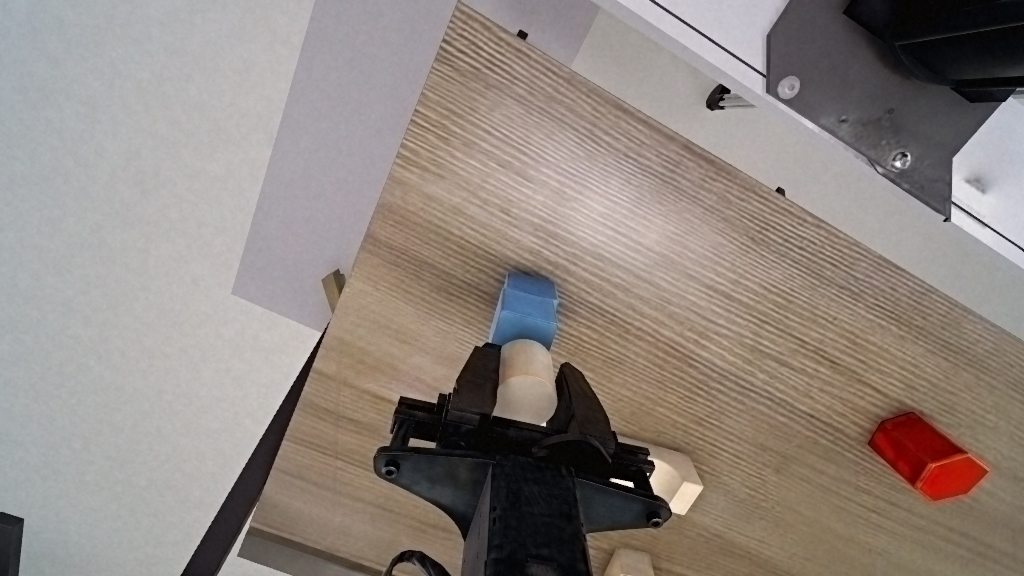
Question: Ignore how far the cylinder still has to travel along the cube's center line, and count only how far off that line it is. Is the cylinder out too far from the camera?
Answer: Yes
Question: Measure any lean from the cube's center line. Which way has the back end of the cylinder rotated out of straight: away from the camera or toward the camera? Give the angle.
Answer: Away from the camera, 2.4°
